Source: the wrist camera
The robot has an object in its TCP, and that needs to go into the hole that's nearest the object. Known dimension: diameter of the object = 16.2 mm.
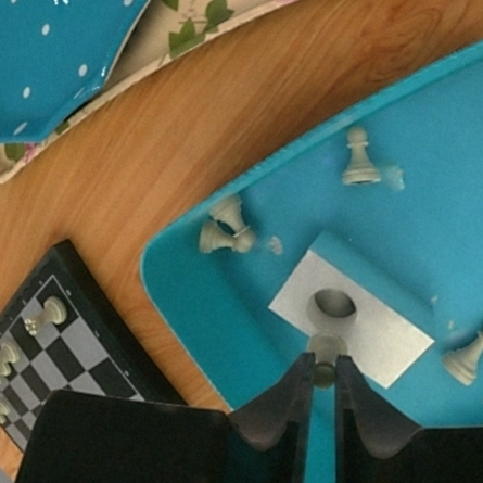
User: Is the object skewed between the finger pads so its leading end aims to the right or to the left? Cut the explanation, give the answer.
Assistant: Right

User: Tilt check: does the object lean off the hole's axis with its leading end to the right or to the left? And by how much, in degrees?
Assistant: Left, 6 deg

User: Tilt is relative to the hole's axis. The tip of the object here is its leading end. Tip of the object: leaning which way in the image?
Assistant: Left

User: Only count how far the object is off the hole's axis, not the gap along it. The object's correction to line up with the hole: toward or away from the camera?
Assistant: Toward

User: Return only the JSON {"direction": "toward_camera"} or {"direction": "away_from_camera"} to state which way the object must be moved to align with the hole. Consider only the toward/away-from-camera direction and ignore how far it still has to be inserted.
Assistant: {"direction": "toward_camera"}

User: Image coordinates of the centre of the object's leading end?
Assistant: [327, 347]

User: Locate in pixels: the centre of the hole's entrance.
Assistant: [331, 311]

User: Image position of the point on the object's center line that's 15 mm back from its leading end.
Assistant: [324, 369]

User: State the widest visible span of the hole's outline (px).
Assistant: 52 px

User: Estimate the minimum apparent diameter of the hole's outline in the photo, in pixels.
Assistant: 45 px

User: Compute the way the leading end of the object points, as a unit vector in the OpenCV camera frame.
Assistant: [0.06, -0.42, 0.91]

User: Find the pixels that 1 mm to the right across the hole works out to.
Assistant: 2.4

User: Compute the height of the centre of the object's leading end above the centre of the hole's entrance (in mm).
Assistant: 10.1 mm

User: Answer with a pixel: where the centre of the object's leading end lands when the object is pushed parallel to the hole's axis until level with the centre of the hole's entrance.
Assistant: [332, 335]

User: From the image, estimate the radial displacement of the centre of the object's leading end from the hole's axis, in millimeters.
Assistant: 10.9 mm
